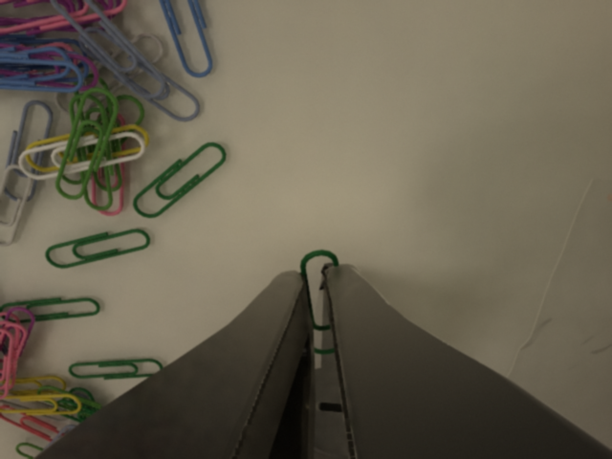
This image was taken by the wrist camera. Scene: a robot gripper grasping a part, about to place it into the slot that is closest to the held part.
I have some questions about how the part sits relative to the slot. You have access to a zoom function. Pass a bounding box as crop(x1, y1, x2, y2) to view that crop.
crop(200, 229, 430, 459)
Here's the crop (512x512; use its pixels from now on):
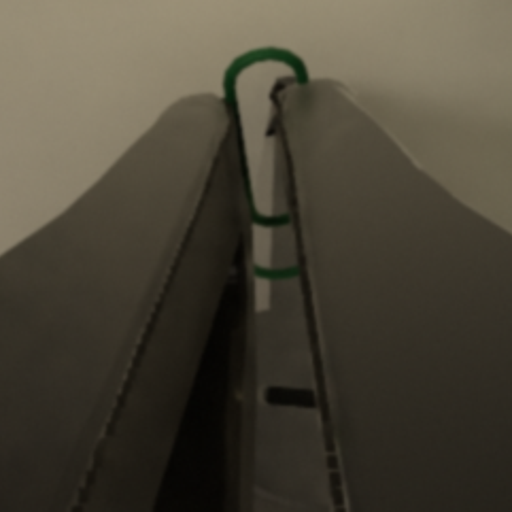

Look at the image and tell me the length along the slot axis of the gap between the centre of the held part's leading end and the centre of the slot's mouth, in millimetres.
13 mm

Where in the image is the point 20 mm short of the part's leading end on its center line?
[267, 142]

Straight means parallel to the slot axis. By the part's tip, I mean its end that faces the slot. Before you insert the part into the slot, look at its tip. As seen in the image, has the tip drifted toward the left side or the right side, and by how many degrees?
The right side, 11 degrees

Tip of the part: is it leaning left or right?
Right.

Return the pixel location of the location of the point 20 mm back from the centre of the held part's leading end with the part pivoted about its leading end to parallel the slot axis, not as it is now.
[321, 118]

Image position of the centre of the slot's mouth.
[310, 398]

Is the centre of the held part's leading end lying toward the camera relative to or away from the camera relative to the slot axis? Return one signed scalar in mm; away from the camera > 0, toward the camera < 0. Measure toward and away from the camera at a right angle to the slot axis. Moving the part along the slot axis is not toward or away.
3

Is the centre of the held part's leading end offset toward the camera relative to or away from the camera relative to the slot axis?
away

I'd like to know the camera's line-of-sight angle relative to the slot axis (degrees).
39°

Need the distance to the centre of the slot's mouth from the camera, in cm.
13.9 cm

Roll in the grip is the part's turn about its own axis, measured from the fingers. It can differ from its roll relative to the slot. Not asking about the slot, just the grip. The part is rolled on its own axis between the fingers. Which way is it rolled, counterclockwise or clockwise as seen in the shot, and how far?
Counterclockwise, 6°

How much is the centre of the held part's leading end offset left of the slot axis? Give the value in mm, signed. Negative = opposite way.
5

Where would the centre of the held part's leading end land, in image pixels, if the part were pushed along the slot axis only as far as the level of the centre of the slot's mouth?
[267, 363]

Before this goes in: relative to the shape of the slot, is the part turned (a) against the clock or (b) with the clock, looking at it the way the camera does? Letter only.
a

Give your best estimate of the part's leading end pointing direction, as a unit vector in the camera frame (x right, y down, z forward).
[0.11, 0.71, 0.69]

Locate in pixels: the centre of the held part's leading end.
[286, 276]

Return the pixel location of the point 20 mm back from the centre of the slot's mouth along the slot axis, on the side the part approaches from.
[345, 257]

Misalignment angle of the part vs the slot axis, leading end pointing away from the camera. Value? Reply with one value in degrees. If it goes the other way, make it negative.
12

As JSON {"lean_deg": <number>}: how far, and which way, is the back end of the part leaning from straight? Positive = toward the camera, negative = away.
{"lean_deg": 12}
